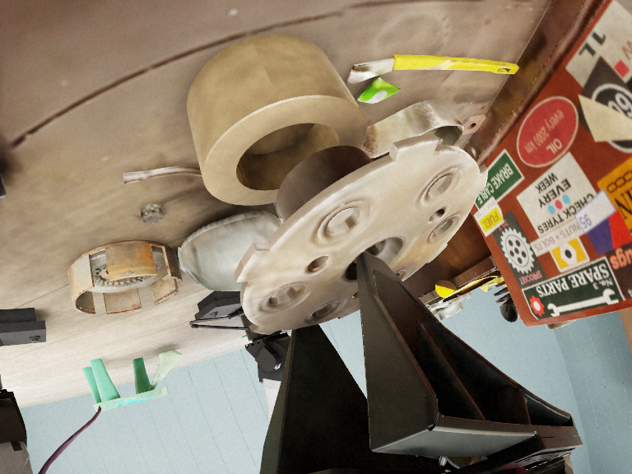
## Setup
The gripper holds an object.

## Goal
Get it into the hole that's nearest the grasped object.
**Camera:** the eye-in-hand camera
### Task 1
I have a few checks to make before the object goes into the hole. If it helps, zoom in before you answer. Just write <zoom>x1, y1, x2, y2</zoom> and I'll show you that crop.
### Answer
<zoom>190, 80, 440, 330</zoom>
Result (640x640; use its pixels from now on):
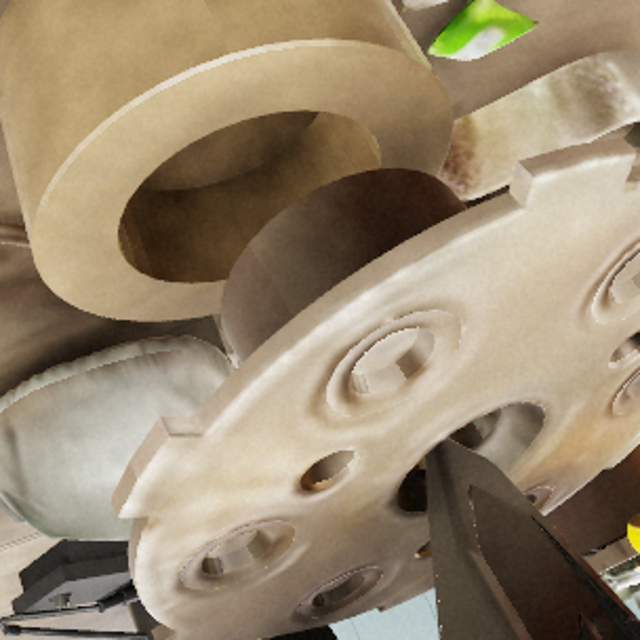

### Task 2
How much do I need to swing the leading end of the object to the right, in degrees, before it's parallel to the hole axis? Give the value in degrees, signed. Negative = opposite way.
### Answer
+8

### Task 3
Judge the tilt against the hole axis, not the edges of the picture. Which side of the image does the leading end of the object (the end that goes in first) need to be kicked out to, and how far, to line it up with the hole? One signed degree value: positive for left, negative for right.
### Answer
-8°

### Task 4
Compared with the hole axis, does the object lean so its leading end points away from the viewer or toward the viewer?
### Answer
away

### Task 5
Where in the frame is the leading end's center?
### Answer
[345, 273]

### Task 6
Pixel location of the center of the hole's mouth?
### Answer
[252, 205]

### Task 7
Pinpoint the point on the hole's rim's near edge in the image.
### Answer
[214, 131]

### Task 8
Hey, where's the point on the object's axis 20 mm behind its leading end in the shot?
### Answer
[401, 354]

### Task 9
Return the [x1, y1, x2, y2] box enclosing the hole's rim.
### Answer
[118, 111, 380, 282]

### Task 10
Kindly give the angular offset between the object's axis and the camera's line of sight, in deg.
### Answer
54

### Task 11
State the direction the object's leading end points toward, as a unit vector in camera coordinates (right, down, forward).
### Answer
[-0.44, -0.75, 0.49]

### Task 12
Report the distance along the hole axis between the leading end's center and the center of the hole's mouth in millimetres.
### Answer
20.9 mm

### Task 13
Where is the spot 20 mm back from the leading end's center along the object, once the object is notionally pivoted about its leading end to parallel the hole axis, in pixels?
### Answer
[389, 371]

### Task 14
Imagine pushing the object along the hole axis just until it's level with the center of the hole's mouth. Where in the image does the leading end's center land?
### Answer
[303, 182]
